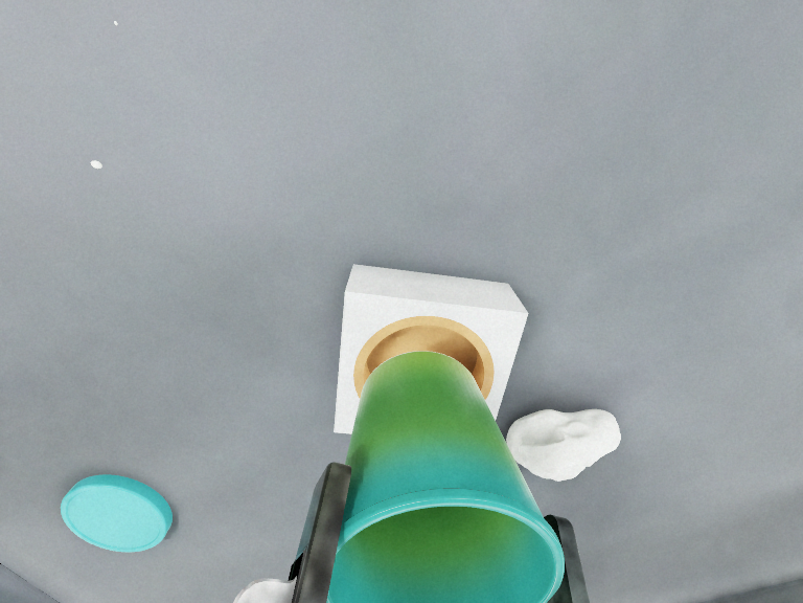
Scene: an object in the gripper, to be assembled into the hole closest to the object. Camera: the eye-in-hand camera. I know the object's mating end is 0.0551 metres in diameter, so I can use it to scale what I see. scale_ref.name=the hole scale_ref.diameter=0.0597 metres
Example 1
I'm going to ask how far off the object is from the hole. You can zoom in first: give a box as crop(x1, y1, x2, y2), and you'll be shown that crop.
crop(130, 123, 610, 603)
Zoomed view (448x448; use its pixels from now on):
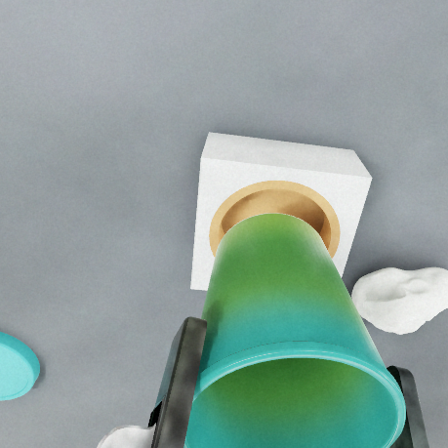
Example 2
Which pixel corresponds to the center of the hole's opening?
(274, 238)
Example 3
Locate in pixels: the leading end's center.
(270, 257)
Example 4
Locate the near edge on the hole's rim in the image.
(270, 189)
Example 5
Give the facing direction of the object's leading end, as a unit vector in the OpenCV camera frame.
[-0.03, -0.43, 0.90]
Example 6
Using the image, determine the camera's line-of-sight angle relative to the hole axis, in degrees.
37°
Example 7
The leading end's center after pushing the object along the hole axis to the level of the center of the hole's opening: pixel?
(268, 233)
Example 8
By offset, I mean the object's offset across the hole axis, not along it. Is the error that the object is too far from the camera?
No
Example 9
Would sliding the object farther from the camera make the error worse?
No
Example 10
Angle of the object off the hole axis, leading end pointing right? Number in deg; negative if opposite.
-1
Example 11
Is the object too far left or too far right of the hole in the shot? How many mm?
Left, 2.9 mm
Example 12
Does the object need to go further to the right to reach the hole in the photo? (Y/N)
Y
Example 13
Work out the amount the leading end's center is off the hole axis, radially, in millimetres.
4.5 mm
